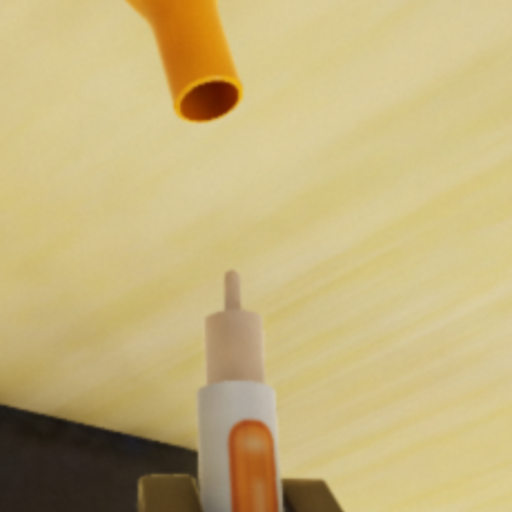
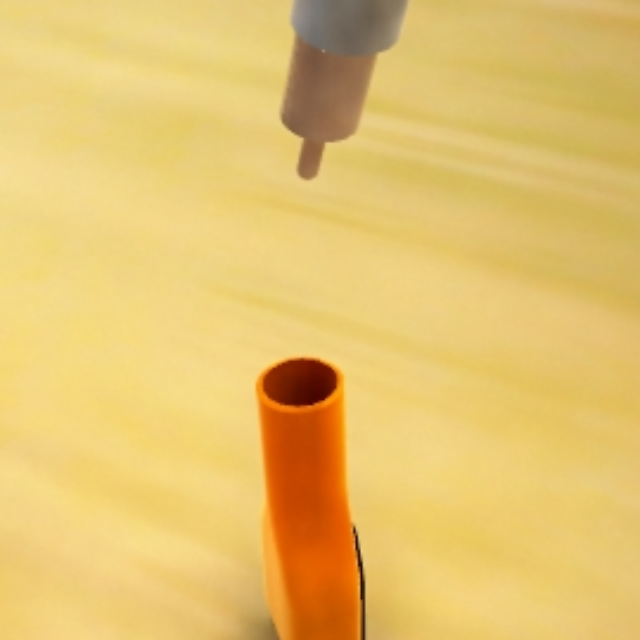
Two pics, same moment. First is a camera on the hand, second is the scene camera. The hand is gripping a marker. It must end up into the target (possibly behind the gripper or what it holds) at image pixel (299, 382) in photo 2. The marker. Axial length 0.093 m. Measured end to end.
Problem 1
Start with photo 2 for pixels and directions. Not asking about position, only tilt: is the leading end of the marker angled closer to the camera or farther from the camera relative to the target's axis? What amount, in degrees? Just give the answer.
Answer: farther, 7 deg
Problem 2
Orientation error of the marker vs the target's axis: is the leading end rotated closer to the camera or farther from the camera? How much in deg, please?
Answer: farther, 7 deg
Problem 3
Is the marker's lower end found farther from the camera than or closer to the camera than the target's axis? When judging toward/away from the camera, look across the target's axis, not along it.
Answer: closer
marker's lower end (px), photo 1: (231, 270)
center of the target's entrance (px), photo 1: (209, 101)
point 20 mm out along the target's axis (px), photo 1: (240, 210)
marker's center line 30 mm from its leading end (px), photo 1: (238, 483)
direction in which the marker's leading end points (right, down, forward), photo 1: [0.03, -0.95, 0.32]
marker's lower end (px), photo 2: (306, 178)
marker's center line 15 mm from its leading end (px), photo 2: (334, 47)
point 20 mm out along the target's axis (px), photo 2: (292, 238)
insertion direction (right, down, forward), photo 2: [0.17, 0.68, 0.71]
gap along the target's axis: 29.0 mm
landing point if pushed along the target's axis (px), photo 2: (315, 397)
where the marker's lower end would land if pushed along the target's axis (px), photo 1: (186, 108)
